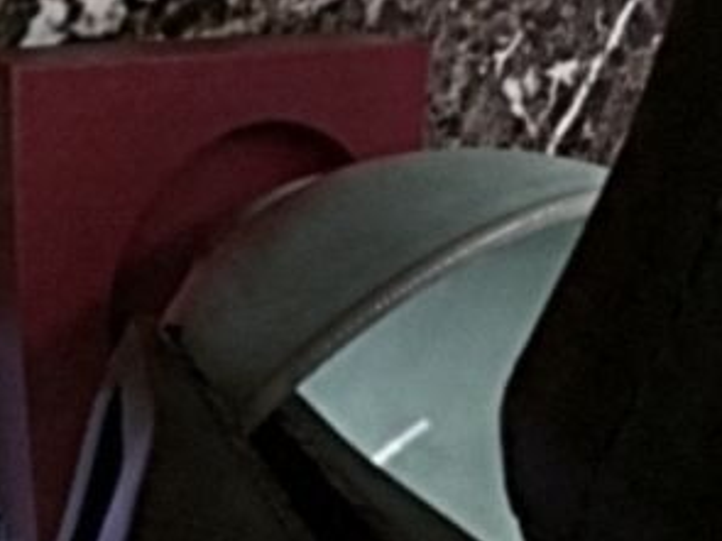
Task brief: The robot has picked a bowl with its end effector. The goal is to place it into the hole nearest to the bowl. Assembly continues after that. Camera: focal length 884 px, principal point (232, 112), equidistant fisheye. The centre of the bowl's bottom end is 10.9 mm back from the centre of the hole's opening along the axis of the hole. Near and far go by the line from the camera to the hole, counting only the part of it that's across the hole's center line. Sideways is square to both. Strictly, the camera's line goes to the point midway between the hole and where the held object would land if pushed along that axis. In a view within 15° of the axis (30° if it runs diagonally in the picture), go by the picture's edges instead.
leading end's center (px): (299, 291)
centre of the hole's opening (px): (258, 291)
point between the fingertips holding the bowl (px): (178, 348)
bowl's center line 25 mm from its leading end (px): (358, 366)
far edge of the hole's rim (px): (358, 341)
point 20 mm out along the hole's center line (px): (317, 322)
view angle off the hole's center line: 43°
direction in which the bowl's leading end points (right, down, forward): [-0.40, -0.44, 0.81]
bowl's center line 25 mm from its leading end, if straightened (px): (382, 332)
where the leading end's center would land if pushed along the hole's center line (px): (267, 275)

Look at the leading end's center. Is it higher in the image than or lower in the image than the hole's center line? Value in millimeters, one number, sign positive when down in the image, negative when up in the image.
-4

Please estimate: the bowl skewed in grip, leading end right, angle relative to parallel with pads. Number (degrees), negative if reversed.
-14

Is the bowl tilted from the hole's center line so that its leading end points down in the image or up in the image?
up

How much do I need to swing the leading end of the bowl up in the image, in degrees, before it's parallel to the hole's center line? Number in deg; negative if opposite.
-18
